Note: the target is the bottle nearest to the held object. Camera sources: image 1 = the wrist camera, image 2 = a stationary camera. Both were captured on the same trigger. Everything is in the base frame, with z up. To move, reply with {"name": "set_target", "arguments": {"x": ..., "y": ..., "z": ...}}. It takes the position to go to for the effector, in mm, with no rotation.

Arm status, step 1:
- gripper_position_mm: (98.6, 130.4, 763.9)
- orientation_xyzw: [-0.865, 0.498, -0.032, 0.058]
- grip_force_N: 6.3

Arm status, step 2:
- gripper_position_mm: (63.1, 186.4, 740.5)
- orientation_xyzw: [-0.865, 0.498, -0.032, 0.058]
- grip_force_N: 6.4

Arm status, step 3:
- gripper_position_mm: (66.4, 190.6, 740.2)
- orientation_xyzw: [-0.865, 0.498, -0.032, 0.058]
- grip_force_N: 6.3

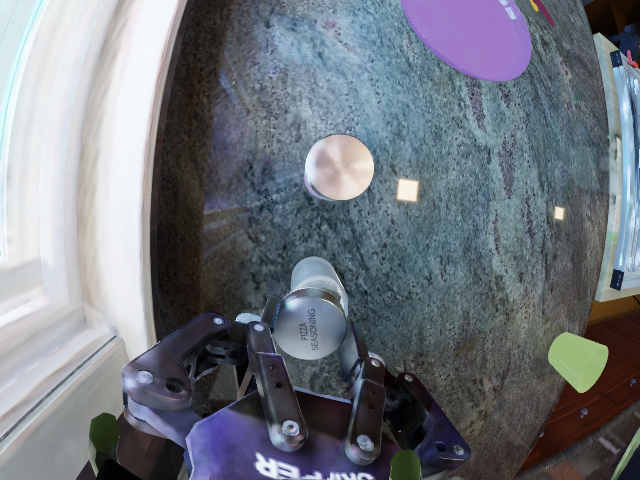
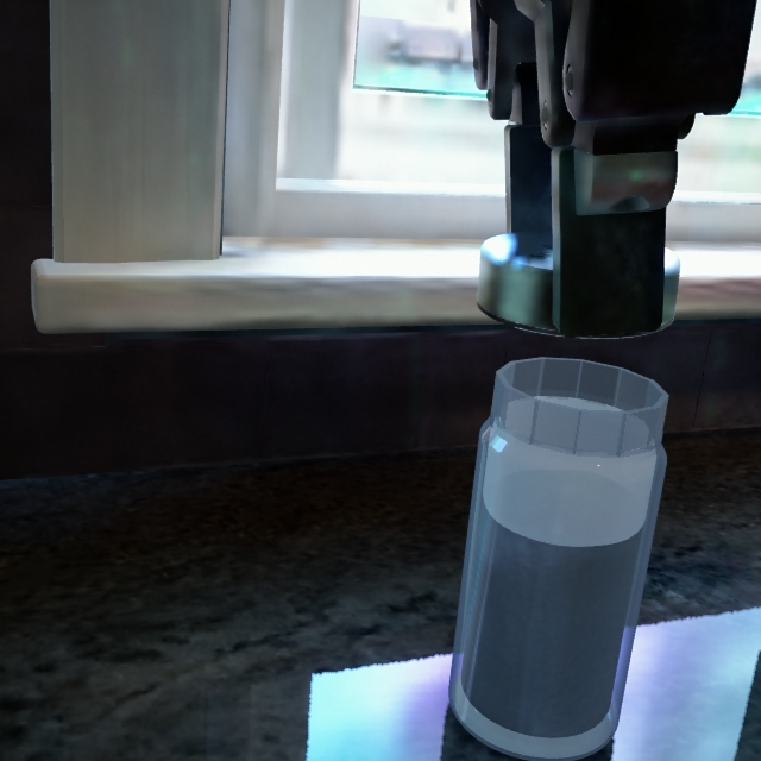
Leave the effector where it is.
{"name": "set_target", "arguments": {"x": 66.4, "y": 190.6, "z": 740.2}}
